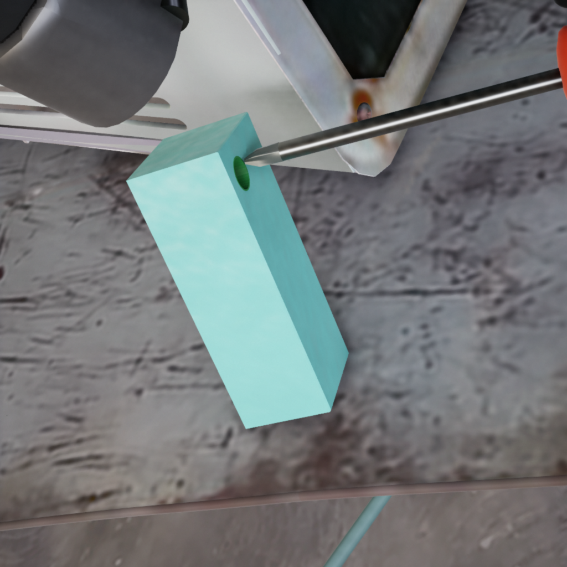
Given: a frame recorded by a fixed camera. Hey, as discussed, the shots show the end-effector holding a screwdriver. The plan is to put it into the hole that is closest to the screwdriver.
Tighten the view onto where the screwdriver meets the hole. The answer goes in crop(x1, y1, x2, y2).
crop(230, 110, 330, 210)
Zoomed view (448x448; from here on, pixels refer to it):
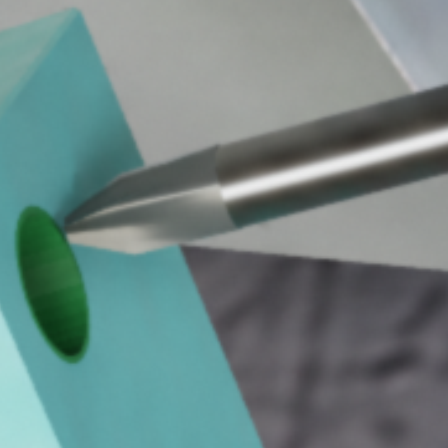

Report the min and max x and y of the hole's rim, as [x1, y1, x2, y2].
[19, 213, 86, 355]

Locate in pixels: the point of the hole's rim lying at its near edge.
[26, 293]

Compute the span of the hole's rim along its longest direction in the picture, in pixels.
148 px

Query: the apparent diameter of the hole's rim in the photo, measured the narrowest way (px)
55 px

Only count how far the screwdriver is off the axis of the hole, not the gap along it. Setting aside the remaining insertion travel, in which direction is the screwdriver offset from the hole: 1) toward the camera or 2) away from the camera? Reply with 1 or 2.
2

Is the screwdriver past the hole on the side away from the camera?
Yes

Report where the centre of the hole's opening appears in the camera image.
[53, 284]

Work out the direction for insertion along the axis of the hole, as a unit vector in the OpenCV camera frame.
[-0.90, 0.23, 0.36]

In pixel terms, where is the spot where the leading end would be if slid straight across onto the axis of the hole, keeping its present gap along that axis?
[67, 280]

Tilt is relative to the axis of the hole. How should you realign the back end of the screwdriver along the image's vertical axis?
Tilt it up

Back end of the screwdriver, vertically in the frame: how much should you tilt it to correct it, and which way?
2.2°, up

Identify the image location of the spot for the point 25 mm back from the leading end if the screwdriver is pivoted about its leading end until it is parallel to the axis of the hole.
[397, 127]

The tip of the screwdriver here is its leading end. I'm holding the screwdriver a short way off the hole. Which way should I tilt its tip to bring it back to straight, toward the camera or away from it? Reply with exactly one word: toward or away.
away

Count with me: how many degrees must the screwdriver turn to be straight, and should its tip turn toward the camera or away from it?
6.1 degrees, away from the camera.

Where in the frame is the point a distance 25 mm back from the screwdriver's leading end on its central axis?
[410, 138]

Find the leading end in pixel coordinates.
[66, 230]

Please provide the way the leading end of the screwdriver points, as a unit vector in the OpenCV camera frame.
[-0.94, 0.22, 0.26]

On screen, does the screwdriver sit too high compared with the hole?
Yes

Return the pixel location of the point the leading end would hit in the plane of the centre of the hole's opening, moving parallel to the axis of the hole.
[52, 234]
